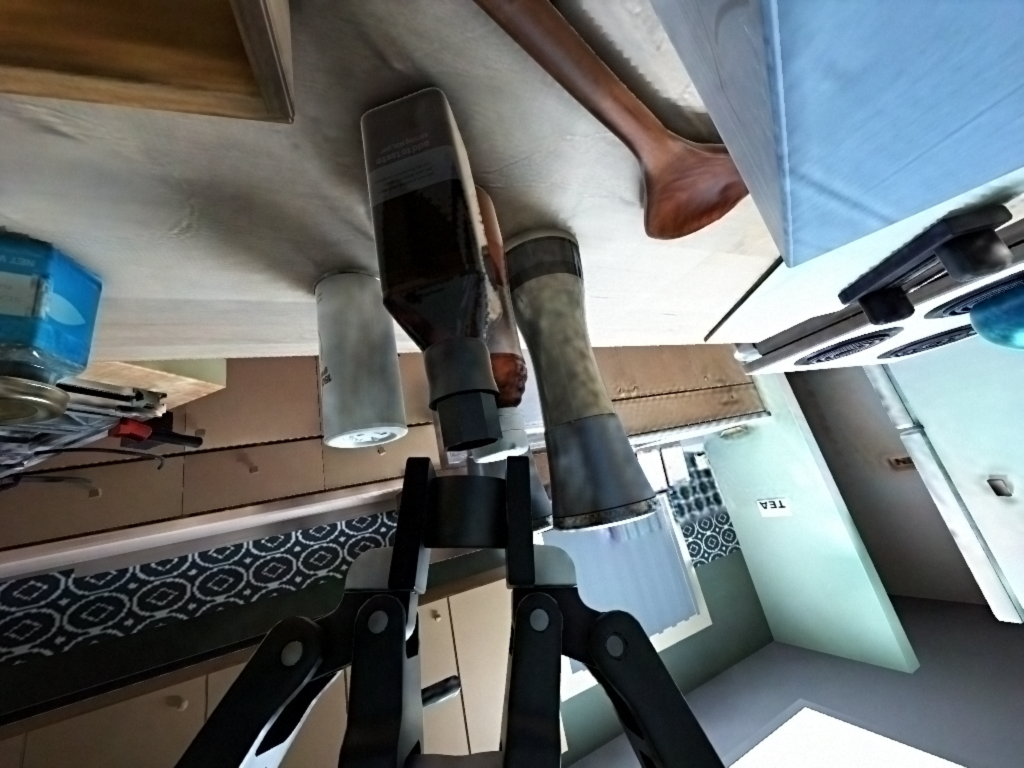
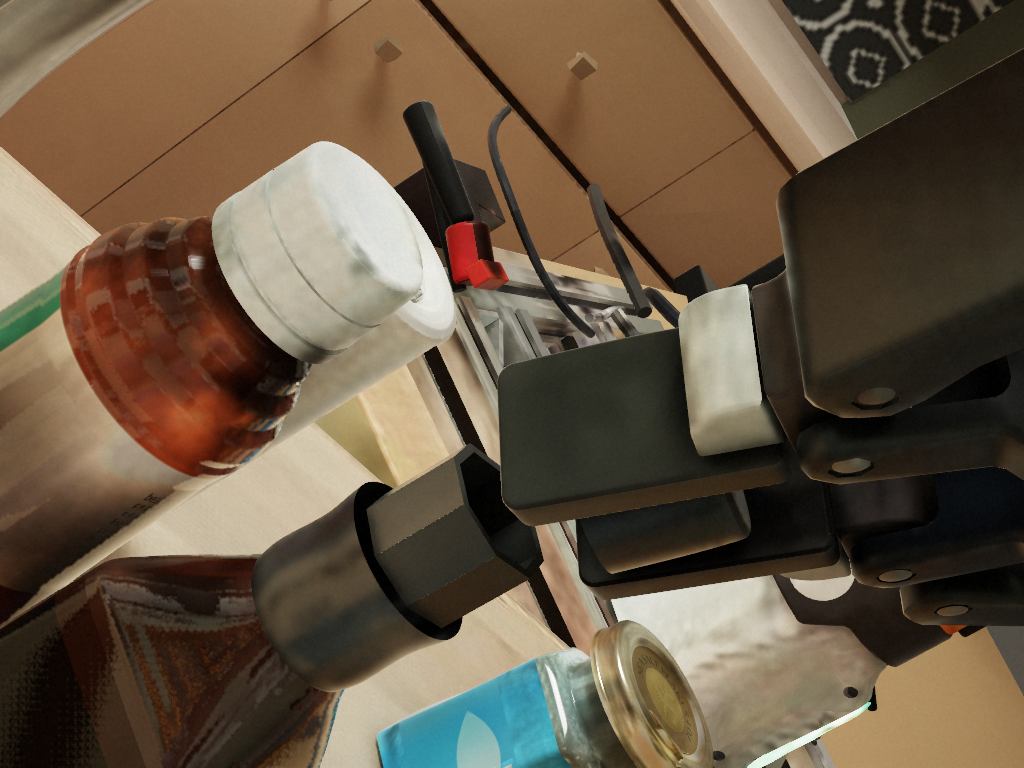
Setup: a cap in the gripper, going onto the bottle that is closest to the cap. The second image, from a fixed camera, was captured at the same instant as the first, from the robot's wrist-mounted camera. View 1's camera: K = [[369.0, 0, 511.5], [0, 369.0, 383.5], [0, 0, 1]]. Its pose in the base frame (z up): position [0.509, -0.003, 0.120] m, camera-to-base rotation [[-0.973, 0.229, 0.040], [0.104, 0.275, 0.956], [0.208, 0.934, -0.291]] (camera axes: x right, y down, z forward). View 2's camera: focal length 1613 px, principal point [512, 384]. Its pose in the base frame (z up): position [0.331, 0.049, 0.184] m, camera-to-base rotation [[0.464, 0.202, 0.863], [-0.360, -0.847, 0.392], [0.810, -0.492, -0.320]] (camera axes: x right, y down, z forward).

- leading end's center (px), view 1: [470, 481]
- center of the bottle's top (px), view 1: [472, 444]
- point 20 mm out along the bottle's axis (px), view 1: [483, 503]
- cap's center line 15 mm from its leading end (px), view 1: [467, 530]
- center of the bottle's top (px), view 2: [499, 509]
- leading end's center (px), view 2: [583, 486]
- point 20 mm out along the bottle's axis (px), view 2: [616, 442]
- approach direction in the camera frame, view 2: [-0.81, 0.49, 0.32]
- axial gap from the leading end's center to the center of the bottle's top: 12.2 mm
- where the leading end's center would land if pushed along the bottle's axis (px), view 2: [513, 526]
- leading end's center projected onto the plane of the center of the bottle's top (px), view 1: [463, 445]
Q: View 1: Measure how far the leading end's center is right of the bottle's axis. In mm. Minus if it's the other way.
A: -2.9
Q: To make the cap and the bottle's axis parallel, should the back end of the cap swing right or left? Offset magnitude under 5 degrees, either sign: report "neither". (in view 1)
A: right
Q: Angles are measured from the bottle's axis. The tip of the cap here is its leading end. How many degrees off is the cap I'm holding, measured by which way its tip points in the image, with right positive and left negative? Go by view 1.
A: 13°
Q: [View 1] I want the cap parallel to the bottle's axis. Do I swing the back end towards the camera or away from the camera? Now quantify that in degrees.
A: 5 degrees away
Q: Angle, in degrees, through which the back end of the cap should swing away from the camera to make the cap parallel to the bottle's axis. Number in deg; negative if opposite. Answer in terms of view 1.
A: 5
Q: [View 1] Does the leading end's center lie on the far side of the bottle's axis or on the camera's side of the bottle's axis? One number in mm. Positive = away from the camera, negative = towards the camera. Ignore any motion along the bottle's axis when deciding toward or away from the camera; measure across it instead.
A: -1.8
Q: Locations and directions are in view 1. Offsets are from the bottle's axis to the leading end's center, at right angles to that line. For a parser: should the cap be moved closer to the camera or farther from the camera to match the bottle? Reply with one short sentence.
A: It should be moved farther from the camera.
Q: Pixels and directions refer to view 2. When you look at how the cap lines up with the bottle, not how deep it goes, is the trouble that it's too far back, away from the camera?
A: Yes
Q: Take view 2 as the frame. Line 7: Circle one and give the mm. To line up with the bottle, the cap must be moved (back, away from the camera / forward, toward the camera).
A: Forward, toward the camera, 1.6 mm
